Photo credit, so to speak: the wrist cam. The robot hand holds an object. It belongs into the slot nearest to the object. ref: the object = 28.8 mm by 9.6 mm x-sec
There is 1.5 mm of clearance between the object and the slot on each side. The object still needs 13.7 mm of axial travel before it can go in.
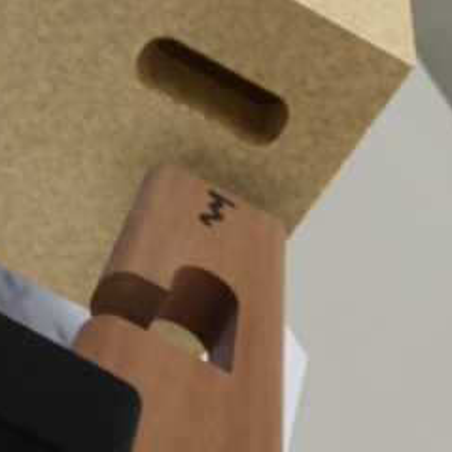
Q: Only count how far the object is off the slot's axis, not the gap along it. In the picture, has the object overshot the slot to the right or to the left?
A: It has overshot to the right.
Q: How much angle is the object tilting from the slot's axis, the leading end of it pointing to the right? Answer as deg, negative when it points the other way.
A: -1
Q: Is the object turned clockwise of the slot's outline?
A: No.
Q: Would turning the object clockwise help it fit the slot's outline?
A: Yes.
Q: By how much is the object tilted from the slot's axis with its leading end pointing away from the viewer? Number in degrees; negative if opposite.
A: 15
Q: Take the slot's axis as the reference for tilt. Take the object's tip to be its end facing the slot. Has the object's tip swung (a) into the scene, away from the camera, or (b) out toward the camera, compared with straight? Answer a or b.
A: a
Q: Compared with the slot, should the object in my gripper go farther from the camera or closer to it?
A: It should go closer to the camera.
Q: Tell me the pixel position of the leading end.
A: (213,213)
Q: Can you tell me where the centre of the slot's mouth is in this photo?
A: (212,92)
